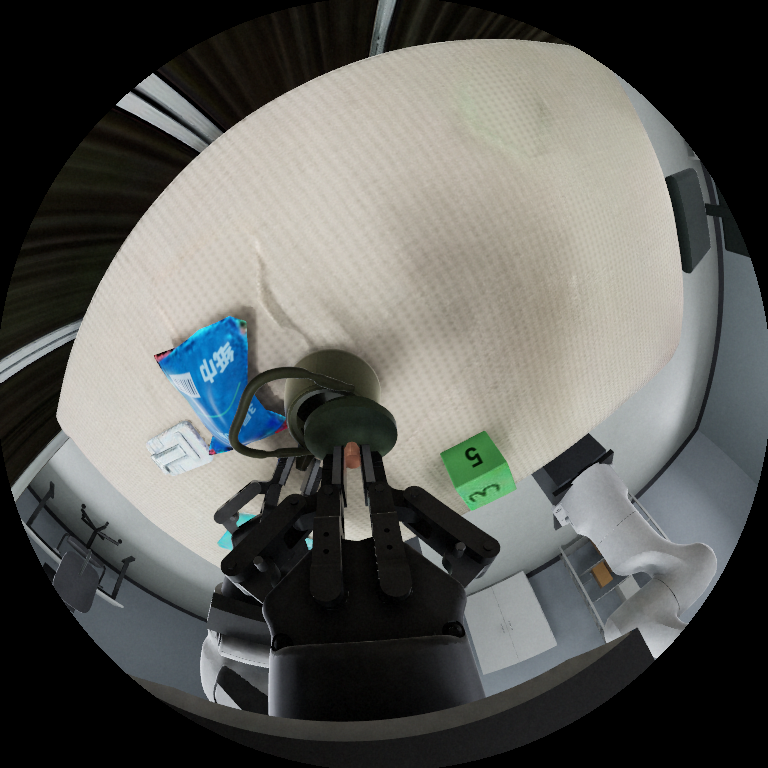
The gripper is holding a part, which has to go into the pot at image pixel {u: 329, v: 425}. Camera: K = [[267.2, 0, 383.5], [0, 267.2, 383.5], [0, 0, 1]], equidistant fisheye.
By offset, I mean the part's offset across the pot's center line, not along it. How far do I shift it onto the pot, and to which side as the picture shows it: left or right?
16 mm to the left
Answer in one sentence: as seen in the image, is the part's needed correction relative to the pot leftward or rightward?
Its needed correction is leftward.
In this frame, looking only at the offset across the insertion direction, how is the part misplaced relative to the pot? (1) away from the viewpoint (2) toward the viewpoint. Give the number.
2
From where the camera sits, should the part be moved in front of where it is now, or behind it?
behind
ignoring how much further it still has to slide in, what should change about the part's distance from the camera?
make it farther
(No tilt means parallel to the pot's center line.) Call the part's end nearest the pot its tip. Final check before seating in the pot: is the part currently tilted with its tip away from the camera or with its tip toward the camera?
It is tilted with its tip 13° toward the camera.
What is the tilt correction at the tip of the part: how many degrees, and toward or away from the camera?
13° away from the camera
